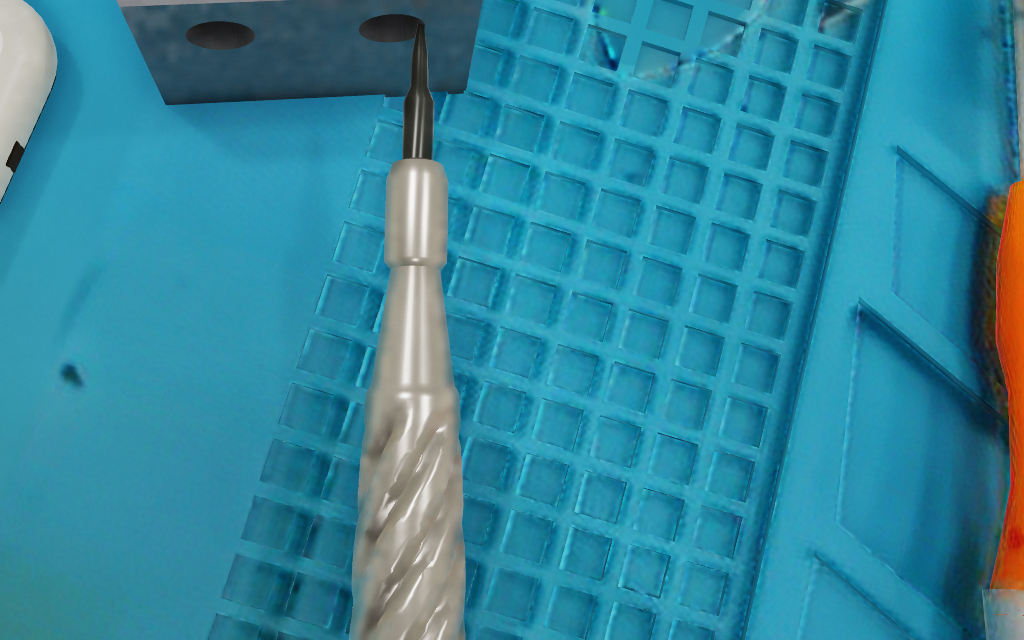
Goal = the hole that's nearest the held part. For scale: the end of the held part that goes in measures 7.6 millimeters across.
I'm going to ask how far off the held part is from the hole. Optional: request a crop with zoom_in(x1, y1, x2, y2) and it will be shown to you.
zoom_in(320, 0, 580, 260)
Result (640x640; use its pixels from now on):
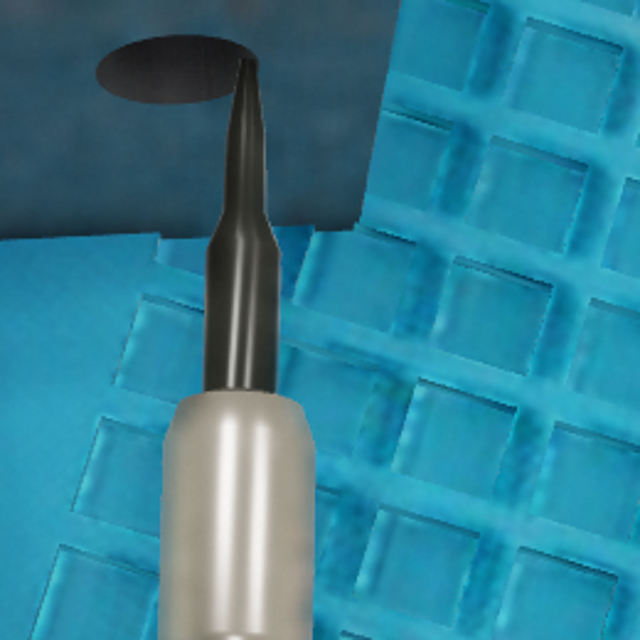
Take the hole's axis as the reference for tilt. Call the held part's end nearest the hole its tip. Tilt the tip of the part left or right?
Left
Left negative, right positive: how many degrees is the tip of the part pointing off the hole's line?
5.7°
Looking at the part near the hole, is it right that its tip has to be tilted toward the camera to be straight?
No
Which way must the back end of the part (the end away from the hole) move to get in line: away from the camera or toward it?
Toward it
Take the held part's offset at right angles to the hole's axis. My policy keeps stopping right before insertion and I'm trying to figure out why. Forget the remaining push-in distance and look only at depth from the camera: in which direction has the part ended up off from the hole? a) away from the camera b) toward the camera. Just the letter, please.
b
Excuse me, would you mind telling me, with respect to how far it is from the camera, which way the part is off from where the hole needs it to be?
Too near the camera
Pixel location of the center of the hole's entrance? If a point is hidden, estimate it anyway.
(177, 70)
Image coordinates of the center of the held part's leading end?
(247, 60)
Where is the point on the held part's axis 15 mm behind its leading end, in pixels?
(241, 348)
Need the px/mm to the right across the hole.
19.5
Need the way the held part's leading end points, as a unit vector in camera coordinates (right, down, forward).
[0.01, -0.99, 0.14]
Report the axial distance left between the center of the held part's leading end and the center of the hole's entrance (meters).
0.0011
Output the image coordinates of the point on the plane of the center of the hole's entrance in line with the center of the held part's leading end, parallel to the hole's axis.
(245, 40)
